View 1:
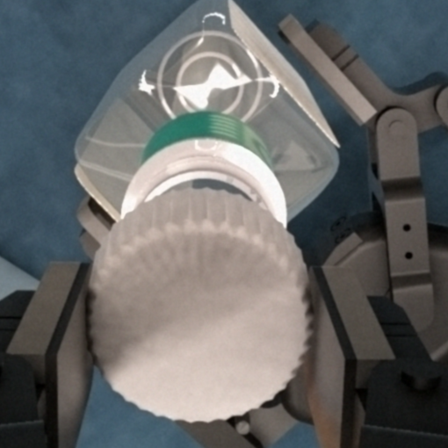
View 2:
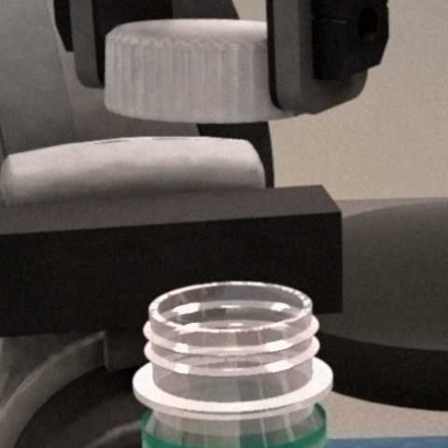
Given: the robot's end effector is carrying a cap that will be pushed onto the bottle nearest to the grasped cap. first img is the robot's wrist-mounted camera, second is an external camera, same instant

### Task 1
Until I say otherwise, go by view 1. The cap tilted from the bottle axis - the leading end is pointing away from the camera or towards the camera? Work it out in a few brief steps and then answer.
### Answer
If it were straight, the cap would be seen about 22° from end-on
It's seen about 28° from end-on
Its back end leans 28 - 22 = 6° away from the camera, so its leading end points towards the camera
So: towards
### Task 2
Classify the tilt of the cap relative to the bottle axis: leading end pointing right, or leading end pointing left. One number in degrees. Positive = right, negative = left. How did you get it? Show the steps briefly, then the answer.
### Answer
Leading end at (198, 285)
10 mm back along its center line: (198, 315)
If it were straight, that would be at (197, 309)
The difference has a component of 1.5 px right
At about 6.27 px/mm, that's 1.5 / 6.27 = 0.2 mm
Its back end leans asin(0.2 / 10) = 1° that way, so its leading end points left
So: -1
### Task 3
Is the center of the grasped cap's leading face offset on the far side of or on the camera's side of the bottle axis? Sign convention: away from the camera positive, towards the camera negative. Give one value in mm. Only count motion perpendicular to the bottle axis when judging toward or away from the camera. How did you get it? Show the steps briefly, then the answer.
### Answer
View 1: leading end at (198, 285), bottle at (203, 240)
View 2: leading end at (207, 108), bottle at (230, 306)
Let g be the gap along the axis, d the offset away from view 1's camera, and s the offset to the right in view 1
s ≈ -0.4 mm
In view 1 it looks 7.8 mm out along the axis: 0.33 g + 0.94 d = 7.8
In view 2 it looks 35.5 mm out along the axis: 0.95 g + 0.25 d + 0.19 s = 35.5
Solving: g = 38.9 mm, d = -5.3 mm
So: -5.3
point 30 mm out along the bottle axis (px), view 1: (200, 295)
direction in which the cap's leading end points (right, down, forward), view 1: [-0.02, -0.32, 0.95]
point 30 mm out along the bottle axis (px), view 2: (225, 149)
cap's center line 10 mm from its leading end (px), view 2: (208, 52)
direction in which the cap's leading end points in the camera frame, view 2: [-0.02, 0.96, 0.26]
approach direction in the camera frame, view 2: [0.03, 0.93, 0.36]
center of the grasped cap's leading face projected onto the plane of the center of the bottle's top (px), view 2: (214, 314)
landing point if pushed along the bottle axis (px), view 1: (202, 215)
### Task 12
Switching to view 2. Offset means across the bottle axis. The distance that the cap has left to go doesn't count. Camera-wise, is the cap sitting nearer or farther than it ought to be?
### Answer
nearer
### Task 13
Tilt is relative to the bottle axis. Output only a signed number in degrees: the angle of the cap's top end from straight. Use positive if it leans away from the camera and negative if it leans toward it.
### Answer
6
